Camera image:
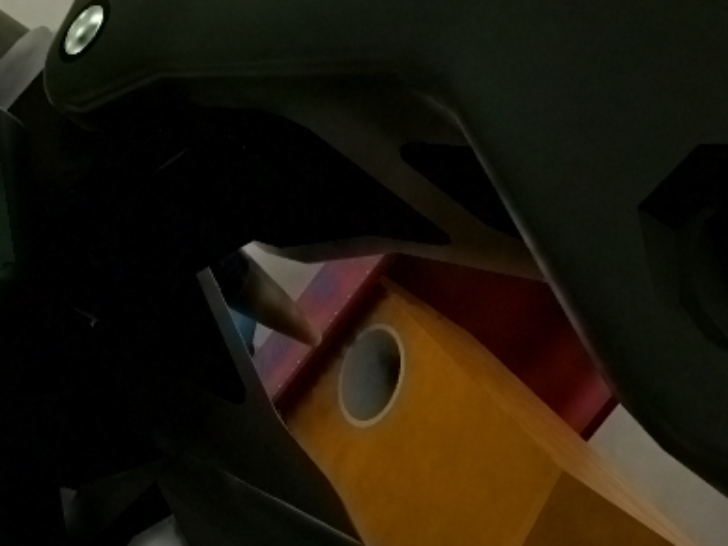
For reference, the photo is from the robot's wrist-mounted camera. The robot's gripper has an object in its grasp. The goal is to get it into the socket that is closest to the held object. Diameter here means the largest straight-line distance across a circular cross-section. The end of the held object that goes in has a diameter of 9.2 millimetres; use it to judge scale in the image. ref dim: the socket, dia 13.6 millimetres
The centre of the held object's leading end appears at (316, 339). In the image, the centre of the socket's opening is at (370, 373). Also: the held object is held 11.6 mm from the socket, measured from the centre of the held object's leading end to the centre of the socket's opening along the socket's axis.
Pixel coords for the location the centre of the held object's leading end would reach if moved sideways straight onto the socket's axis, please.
(312, 334)

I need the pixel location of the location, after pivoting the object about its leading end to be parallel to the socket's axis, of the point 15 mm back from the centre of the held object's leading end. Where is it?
(239, 287)

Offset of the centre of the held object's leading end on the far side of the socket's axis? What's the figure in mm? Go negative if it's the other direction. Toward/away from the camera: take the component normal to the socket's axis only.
-1.5

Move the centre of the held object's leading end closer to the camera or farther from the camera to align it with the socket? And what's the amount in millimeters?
farther, 1.5 mm

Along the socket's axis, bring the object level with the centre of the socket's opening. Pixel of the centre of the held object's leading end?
(375, 378)

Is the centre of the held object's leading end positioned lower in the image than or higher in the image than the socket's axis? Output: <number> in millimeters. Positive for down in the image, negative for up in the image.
0.2

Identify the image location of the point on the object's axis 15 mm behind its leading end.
(248, 287)

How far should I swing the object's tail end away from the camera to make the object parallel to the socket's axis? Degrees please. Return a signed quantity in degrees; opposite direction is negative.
8

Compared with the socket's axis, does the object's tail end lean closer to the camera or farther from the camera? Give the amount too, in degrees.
closer, 8 degrees

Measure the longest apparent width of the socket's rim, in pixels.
94 px

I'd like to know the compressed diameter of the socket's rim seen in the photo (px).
55 px

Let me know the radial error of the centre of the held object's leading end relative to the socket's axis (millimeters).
1.6 mm
